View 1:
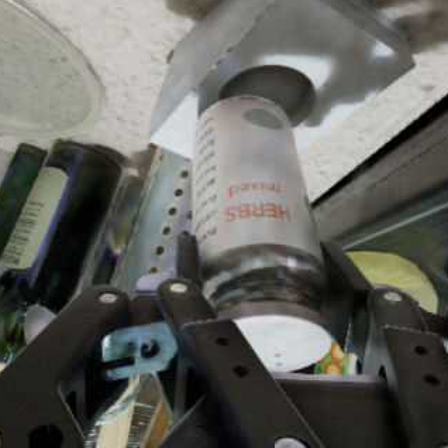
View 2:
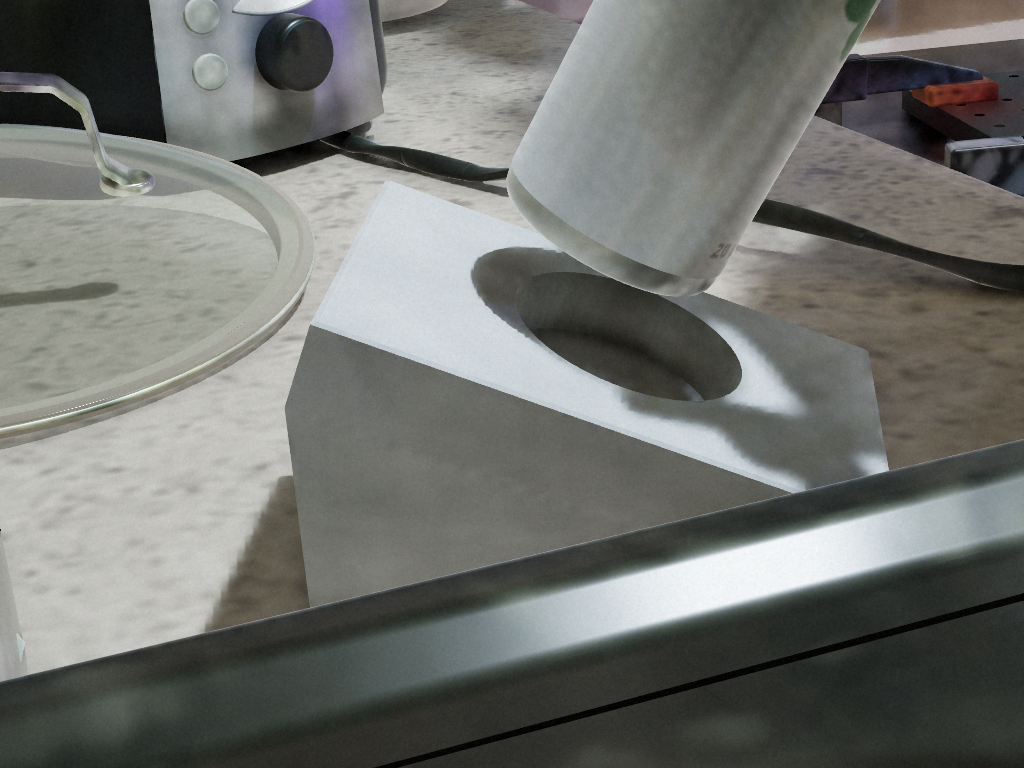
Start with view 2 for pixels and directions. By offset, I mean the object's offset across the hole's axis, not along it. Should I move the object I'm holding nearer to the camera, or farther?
I should move it nearer.
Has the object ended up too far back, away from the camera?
Yes
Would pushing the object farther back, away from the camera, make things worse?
Yes
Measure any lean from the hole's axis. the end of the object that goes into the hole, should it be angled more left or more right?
right
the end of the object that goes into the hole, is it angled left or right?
left
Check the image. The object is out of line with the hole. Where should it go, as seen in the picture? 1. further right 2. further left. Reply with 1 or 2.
1
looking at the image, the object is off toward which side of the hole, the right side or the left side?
the left side
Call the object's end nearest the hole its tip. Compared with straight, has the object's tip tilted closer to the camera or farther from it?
Closer to the camera.
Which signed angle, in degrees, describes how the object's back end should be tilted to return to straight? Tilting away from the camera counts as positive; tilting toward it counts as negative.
-5°
